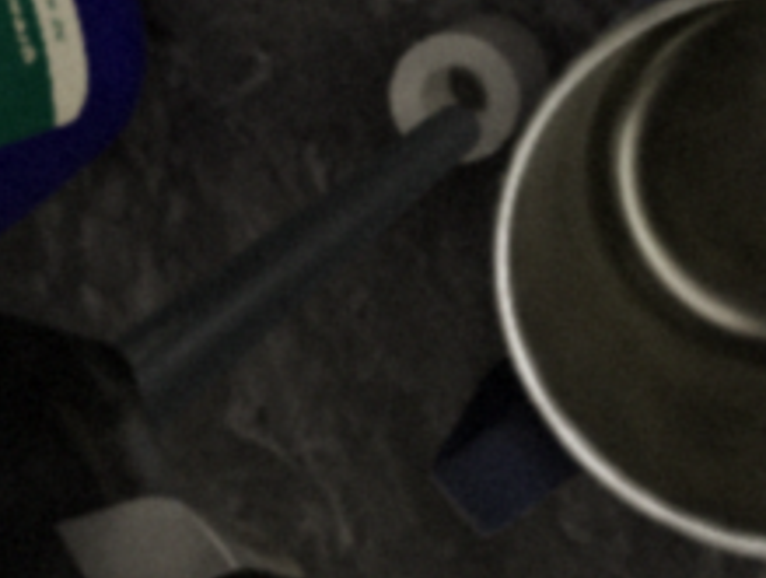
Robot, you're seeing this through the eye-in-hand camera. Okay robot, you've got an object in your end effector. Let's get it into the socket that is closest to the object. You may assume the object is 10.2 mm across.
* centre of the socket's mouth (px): [453, 98]
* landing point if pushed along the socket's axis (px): [457, 128]
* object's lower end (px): [455, 129]

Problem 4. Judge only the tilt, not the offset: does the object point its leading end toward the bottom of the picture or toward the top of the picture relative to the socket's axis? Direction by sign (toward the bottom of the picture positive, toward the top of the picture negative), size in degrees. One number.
-1
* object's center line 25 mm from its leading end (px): [426, 153]
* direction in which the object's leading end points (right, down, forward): [0.32, -0.13, 0.94]
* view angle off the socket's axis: 14°

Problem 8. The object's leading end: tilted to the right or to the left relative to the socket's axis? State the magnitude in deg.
0°

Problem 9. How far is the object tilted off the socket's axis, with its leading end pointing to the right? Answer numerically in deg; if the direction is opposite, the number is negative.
0
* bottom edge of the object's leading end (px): [455, 155]

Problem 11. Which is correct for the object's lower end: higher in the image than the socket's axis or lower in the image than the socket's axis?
lower

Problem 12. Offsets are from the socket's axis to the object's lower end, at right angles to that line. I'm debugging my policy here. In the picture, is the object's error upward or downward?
Downward
